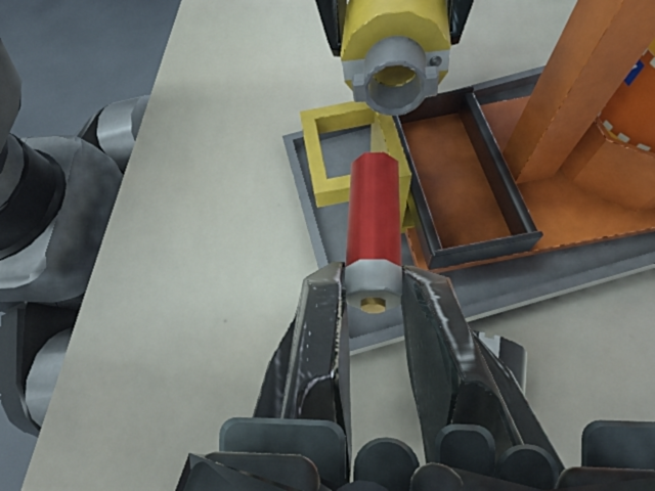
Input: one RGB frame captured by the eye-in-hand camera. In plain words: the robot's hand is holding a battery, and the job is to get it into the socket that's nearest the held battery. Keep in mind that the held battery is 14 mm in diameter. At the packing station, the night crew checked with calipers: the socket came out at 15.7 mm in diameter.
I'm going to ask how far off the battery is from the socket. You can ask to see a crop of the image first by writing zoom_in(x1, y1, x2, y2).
zoom_in(230, 0, 620, 390)
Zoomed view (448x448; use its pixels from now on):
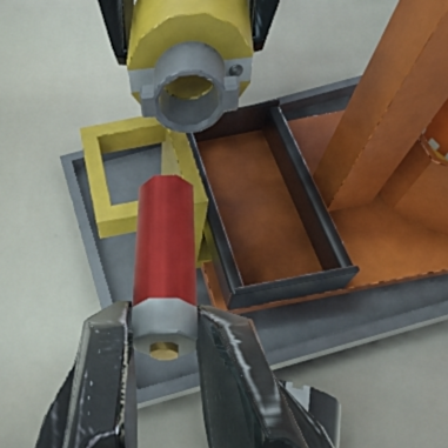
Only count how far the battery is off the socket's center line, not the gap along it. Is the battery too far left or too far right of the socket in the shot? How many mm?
Left, 5.4 mm
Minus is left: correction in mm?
5.4 mm
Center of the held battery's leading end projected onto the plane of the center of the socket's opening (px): [168, 134]
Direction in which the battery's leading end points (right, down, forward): [0.07, -0.86, 0.51]
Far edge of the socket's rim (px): [187, 129]
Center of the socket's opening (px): [188, 104]
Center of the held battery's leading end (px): [166, 191]
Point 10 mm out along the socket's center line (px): [188, 130]
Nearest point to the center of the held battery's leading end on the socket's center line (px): [188, 162]
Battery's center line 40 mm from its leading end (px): [164, 329]
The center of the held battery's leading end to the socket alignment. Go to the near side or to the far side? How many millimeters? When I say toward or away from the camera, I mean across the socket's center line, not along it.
Near side, 10.3 mm
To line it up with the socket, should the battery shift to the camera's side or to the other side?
the camera's side
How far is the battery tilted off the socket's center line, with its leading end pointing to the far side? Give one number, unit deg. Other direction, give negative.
1
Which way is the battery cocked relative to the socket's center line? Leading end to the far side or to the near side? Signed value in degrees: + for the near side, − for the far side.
-1
